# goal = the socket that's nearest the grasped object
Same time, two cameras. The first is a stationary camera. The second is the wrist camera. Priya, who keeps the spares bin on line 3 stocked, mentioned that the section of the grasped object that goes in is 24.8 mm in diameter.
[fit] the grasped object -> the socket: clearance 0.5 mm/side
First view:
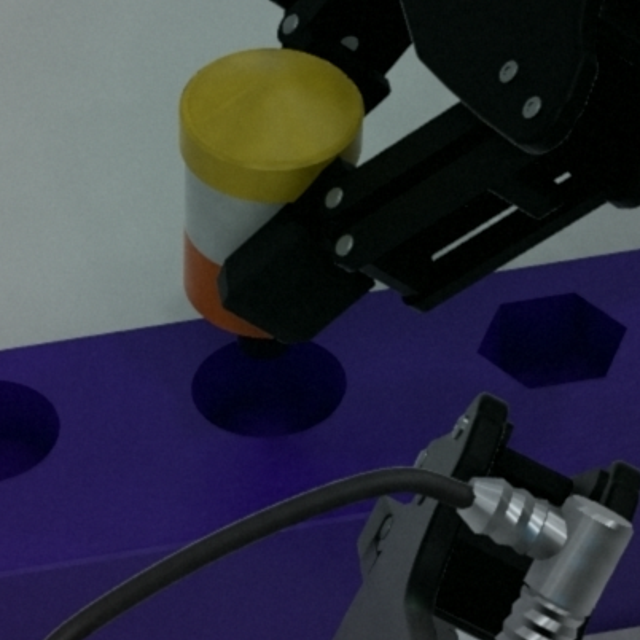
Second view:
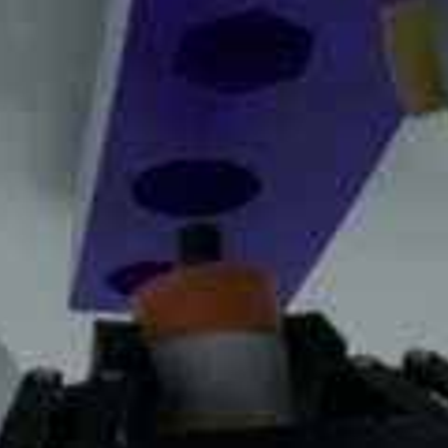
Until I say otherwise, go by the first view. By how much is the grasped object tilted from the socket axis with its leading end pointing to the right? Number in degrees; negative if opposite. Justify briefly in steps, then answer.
Leading end at [264, 343]
50 mm back along its center line: [271, 115]
If it were straight, that would be at [246, 103]
The difference has a component of 24.0 px to the right
At about 6.37 px/mm, that's 24.0 / 6.37 = 3.8 mm
Its rear end leans asin(3.8 / 50) = 4° that way, so its leading end points to the left
Final answer: -4
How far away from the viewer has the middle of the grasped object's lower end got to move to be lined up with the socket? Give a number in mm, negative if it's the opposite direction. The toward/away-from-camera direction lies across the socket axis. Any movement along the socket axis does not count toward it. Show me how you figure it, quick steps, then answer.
The first view: leading end at [264, 343], socket at [268, 385]
The second view: leading end at [197, 232], socket at [195, 189]
Let g be the gap along the axis, d the offset away from the first view's camera, and s the offset to the right in the first view
s ≈ -0.3 mm
In the first view it looks 6.9 mm out along the axis: 0.75 g + 0.66 d = 6.9
In the second view it looks 0.2 mm across the axis (right is positive): -0.96 d + 0.3 s = 0.2
Solving: g = 9.5 mm, d = -0.3 mm
Final answer: +0.3
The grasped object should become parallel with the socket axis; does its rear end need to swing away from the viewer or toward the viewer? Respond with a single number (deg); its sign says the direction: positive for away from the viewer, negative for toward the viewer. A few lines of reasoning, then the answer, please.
Leading end at [264, 343]
50 mm back along its center line: [271, 115]
If it were straight, that would be at [246, 103]
The difference has a component of 12.5 px toward the viewer
At about 3.89 px/mm, that's 12.5 / 3.89 = 3.2 mm
Its rear end leans asin(3.2 / 50) = 4° that way, so its leading end points away from the viewer
Final answer: +4
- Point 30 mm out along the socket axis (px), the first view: [258, 245]
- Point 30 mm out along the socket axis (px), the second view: [195, 328]
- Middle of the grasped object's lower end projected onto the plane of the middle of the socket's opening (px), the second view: [196, 190]
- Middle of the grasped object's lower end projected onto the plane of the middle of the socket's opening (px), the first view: [267, 386]
